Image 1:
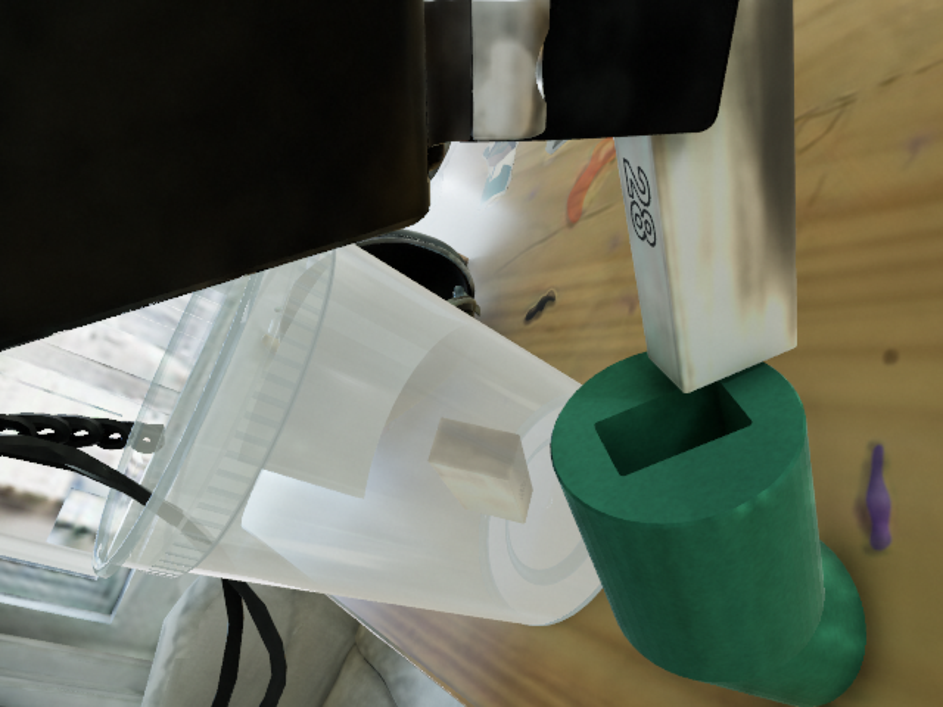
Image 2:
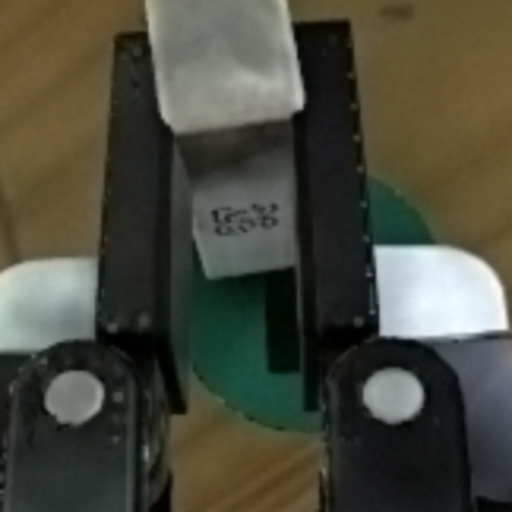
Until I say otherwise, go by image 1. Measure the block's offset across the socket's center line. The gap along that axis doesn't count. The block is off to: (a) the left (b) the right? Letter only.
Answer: b

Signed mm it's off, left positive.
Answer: -12.1 mm

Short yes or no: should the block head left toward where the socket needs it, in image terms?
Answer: Yes

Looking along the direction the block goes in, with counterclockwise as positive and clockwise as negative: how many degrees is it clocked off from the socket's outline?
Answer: 7°

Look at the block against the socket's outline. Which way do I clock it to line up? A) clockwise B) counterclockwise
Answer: A

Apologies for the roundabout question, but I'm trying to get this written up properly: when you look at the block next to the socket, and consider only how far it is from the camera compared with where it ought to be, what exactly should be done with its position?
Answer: Move it closer to the camera

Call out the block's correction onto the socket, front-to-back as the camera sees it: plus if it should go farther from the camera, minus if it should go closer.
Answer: -15.6 mm

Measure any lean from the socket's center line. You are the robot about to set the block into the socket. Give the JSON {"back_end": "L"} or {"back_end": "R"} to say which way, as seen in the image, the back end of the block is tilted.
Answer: {"back_end": "R"}

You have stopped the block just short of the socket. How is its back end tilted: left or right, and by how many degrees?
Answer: Right, 5°

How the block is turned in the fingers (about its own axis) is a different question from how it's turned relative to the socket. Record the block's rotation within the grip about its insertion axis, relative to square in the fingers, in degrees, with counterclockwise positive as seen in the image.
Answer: +7°

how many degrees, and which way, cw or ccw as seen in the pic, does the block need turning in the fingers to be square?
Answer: 7° cw

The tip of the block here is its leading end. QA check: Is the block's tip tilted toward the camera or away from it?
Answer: The tip is tilted 2° toward the camera.
